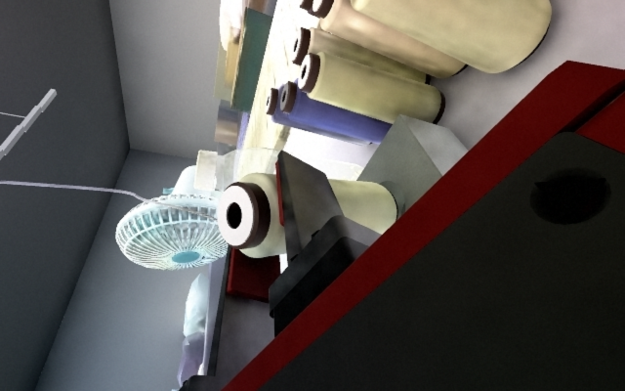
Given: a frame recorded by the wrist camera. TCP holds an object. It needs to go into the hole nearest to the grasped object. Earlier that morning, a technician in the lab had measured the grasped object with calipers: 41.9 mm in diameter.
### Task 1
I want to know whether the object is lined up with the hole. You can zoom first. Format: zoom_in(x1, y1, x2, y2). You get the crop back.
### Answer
zoom_in(190, 60, 470, 340)
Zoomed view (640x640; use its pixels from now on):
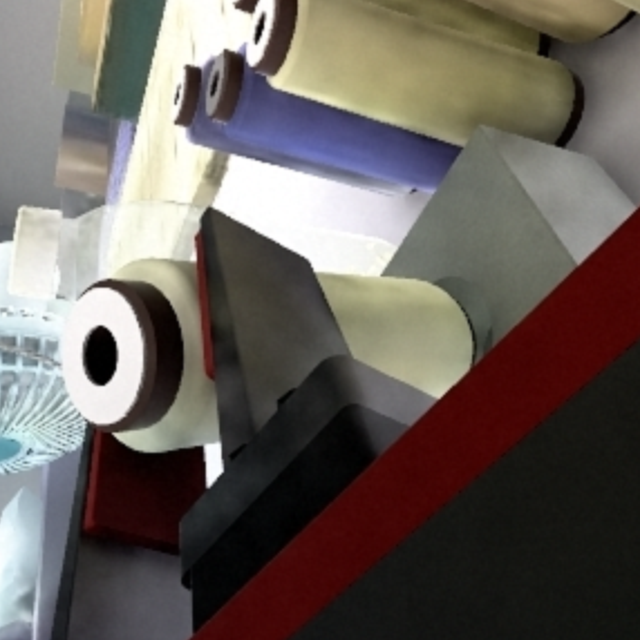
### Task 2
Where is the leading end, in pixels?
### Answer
(417, 345)
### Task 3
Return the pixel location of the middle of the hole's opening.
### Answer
(442, 347)
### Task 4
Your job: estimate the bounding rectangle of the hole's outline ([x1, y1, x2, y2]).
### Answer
[401, 276, 492, 420]
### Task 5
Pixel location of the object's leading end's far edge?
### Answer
(365, 341)
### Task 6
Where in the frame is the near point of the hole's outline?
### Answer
(492, 354)
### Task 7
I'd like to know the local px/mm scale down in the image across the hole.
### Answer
3.0
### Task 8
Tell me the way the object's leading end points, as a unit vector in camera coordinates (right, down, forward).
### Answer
[0.63, 0.03, 0.77]
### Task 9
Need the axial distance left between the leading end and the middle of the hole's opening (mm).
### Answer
10 mm
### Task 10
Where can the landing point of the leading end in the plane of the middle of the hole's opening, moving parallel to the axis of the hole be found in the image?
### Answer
(443, 349)
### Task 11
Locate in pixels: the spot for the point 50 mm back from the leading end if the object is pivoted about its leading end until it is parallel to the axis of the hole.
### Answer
(273, 327)
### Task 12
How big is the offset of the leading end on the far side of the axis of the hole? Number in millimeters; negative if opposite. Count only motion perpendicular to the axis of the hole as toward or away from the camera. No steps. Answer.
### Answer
0
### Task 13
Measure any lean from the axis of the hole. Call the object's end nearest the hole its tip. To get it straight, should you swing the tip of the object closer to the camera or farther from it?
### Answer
closer
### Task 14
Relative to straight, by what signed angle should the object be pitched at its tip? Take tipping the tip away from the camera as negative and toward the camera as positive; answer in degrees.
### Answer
+29°
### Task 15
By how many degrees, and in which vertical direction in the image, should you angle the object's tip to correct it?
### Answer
4° down
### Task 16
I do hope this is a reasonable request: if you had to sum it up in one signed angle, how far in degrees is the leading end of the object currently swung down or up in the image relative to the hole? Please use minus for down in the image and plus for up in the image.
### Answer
+4°
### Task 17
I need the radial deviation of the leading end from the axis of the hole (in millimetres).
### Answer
1 mm
